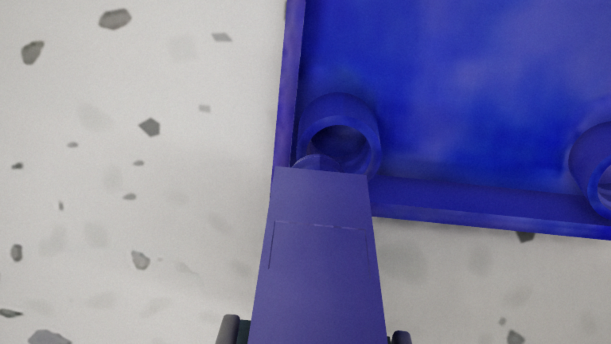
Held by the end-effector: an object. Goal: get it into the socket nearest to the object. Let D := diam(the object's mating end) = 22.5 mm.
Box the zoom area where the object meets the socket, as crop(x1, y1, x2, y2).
crop(220, 70, 480, 330)
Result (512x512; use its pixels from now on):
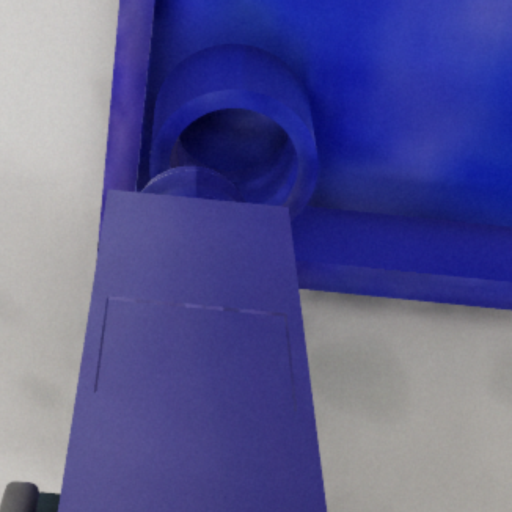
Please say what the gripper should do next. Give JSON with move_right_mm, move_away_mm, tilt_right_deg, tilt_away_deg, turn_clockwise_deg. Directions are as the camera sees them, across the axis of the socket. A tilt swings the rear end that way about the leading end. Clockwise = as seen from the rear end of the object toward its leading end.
{"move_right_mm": 8.1, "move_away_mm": -2.1, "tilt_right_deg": 0, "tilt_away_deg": 2, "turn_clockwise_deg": 0}
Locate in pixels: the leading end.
[190, 215]
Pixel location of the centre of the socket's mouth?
[233, 167]
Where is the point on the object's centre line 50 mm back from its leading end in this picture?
[187, 352]
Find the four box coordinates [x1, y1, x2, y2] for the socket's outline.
[169, 108, 298, 225]
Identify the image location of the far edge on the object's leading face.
[190, 266]
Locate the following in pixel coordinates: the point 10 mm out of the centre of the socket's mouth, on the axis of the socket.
[234, 190]
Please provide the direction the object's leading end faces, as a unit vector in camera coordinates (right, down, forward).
[0.02, -0.41, 0.91]
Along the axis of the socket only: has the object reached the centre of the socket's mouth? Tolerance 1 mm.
no
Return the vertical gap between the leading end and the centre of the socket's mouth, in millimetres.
16.4 mm
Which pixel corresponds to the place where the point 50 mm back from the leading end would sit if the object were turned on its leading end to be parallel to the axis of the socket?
[185, 363]
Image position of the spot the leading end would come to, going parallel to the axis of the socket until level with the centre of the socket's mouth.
[191, 177]
